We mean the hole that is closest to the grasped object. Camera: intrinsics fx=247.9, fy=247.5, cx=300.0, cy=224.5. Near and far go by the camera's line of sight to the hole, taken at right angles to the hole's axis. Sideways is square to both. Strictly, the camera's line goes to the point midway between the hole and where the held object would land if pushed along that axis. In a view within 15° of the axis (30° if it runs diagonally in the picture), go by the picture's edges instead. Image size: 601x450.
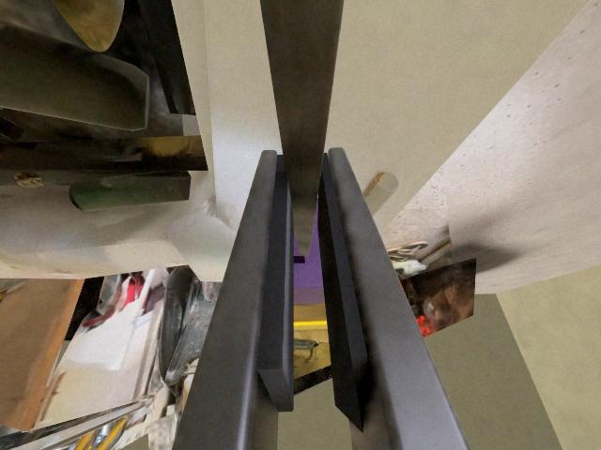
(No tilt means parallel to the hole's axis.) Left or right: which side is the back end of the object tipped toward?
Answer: Left
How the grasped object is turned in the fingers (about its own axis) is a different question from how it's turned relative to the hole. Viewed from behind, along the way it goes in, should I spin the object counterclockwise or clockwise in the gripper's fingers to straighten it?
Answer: counterclockwise
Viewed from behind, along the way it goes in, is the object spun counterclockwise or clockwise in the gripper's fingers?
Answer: clockwise
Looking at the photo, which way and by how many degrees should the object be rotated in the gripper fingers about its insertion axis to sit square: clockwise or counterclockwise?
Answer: counterclockwise, 10.5°
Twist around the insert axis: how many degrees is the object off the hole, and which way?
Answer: 11.1°, clockwise
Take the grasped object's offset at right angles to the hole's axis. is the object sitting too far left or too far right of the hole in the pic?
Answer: too far right
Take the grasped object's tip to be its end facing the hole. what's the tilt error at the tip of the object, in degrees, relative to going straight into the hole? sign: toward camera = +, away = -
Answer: -17.1°
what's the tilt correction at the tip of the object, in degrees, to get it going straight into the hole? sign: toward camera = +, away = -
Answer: +17.1°
